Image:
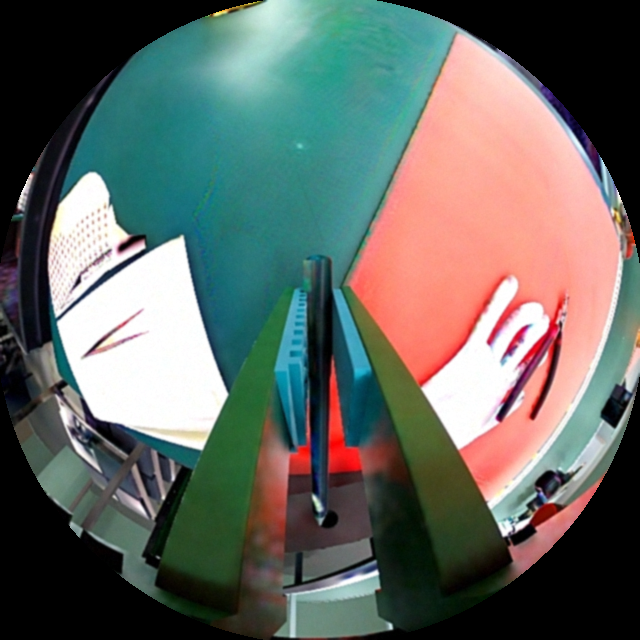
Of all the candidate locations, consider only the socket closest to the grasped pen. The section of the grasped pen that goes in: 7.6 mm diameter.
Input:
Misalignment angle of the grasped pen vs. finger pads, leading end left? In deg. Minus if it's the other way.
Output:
1
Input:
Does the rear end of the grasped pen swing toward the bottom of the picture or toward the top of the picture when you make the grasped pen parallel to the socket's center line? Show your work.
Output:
Leading end at (320, 524)
50 mm back along its center line: (319, 473)
If it were straight, that would be at (319, 515)
The difference has a component of 44.7 px toward the top of the picture
At about 2.09 px/mm, that's 44.7 / 2.09 = 21.4 mm
Its rear end leans asin(21.4 / 50) = 25° that way, so its leading end points toward the bottom of the picture
=> down
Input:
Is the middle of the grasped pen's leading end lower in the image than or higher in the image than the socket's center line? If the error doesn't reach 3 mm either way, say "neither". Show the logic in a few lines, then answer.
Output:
Leading end at (320, 524), socket at (327, 518)
Gap along the axis ≈ 4.1 mm
Pushed straight in, it lands at (320, 524)
Its miss has a component of 6.0 px toward the bottom of the picture
Scale that way ≈ 1.44 px/mm
Offset = 6.0 / 1.44 = 4.2 mm
=> lower
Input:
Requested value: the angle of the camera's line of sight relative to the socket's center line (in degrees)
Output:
6°
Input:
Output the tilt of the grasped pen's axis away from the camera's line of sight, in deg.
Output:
30°
